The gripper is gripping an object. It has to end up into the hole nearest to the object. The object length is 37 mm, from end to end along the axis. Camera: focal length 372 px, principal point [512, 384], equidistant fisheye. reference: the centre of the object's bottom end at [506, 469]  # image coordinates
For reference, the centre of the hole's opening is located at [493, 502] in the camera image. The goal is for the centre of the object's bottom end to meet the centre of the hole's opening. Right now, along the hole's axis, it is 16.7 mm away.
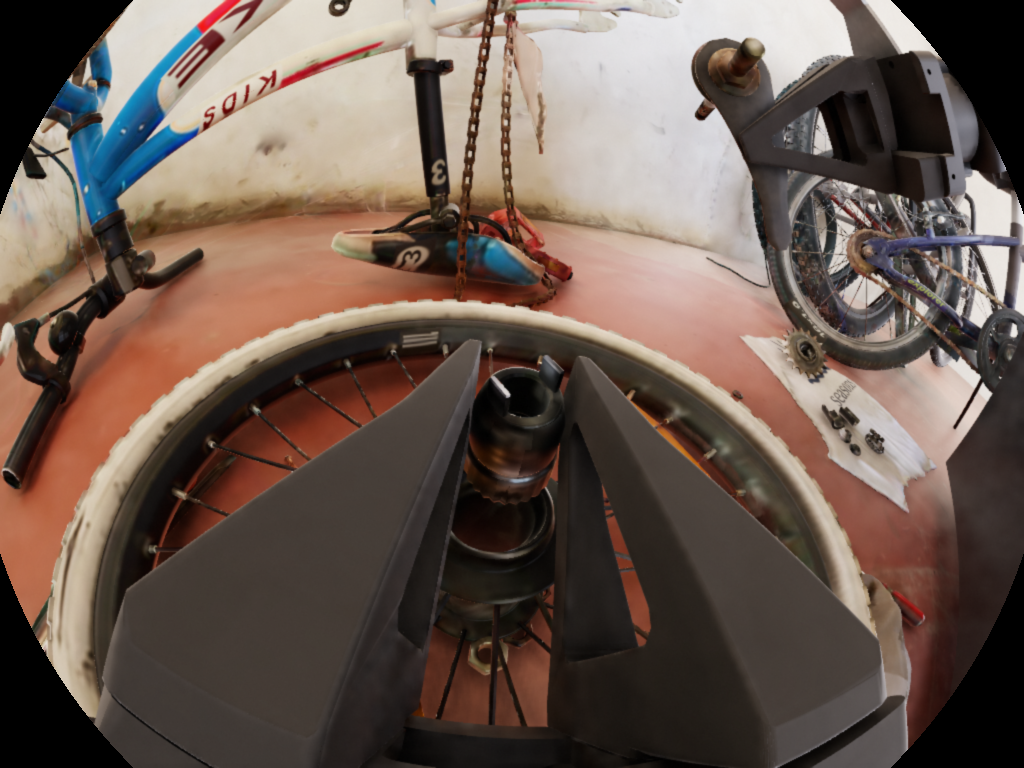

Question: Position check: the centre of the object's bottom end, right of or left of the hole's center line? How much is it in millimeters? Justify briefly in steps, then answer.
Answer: Lower end at [506, 469], hole at [493, 502]
Gap along the axis ≈ 16.7 mm
Pushed straight in, it lands at [498, 504]
Its miss has a component of 5.6 px right
Scale that way ≈ 3.27 px/mm
Offset = 5.6 / 3.27 = 1.7 mm
Final answer: 1.7 mm right

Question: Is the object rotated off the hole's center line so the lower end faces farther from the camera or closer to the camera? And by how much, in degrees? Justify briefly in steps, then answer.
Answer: If it were straight, the object would be seen about 41° from end-on
It's seen about 31° from end-on
Its tail end leans 41 - 31 = 10° closer to the camera, so its lower end points farther from the camera
Final answer: 10° farther
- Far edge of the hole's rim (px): [502, 462]
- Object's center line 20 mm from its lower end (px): [516, 425]
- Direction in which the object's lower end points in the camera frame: [-0.13, 0.69, 0.72]
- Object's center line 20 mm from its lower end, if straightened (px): [518, 415]
